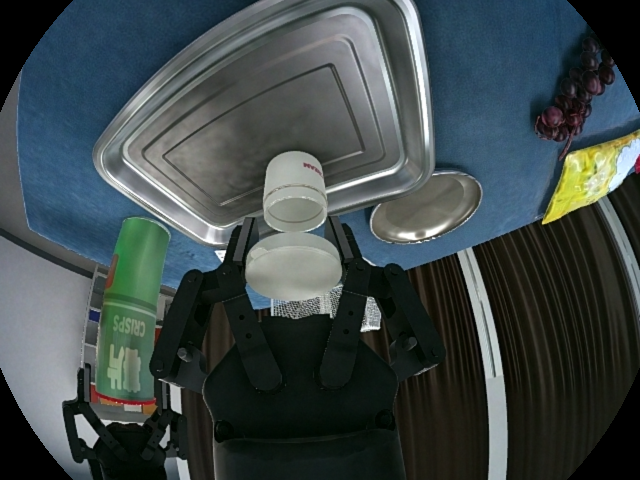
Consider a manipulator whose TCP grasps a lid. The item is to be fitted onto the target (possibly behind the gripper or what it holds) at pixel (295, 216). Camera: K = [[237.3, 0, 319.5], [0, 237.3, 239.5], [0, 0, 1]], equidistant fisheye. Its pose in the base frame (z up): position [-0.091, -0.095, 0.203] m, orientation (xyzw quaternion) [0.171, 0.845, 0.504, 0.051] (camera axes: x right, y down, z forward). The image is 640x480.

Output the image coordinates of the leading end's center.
(293, 264)
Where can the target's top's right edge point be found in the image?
(327, 215)
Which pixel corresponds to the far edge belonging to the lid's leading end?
(294, 287)
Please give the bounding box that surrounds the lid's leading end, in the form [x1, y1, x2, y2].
[246, 231, 339, 287]
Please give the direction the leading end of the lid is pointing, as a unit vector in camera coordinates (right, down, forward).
[-0.11, -0.74, 0.66]
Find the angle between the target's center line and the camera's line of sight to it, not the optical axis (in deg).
55 deg
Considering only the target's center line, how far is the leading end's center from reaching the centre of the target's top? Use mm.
43 mm
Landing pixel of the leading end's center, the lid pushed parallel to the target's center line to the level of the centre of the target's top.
(291, 204)
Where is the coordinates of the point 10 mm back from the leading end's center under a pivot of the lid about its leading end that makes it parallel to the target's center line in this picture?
(293, 280)
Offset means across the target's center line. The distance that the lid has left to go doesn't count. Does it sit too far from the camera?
No.
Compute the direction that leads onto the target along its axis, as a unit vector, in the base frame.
[0.00, 0.00, -1.00]
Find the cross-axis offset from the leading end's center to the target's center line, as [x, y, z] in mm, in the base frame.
[3.4, 14.1, 0.0]
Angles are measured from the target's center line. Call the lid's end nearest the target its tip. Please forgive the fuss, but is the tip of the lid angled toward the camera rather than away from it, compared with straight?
No
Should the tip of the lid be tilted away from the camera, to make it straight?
No
